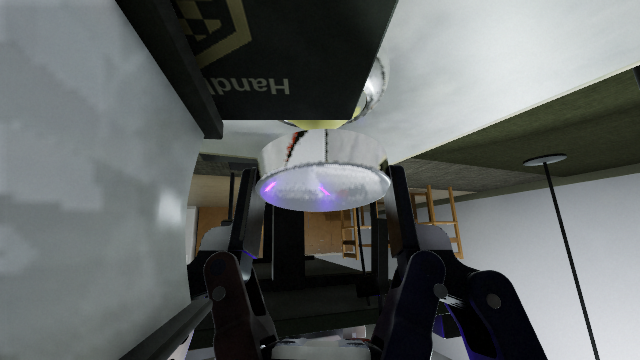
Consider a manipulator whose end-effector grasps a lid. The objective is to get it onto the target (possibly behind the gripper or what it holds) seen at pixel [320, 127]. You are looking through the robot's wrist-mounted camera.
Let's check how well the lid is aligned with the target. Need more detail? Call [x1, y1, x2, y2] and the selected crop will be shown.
[220, 40, 430, 250]
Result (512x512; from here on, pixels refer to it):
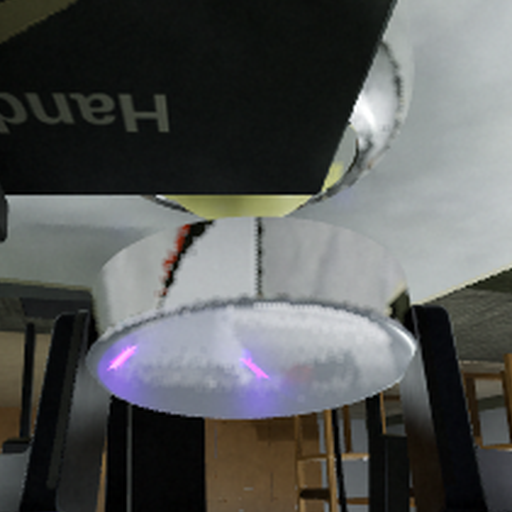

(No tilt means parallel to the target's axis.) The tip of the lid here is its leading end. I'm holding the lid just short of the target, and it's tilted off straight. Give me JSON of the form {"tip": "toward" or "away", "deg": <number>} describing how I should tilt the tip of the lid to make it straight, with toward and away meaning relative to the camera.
{"tip": "toward", "deg": 10}

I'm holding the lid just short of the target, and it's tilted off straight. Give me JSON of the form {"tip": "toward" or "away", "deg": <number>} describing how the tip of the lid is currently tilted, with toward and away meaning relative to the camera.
{"tip": "away", "deg": 10}

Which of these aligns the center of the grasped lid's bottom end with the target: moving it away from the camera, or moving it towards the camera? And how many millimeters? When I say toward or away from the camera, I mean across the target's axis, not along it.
0.0 mm

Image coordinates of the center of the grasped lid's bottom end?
(249, 307)

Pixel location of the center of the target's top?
(244, 213)

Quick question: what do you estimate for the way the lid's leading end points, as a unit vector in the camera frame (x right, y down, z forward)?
[-0.03, -0.92, 0.40]

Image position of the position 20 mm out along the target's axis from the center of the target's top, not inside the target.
(247, 302)

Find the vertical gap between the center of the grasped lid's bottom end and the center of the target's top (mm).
21.1

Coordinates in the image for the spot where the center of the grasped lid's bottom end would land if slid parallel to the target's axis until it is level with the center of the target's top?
(246, 213)

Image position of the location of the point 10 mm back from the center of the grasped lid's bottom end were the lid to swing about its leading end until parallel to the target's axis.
(251, 355)
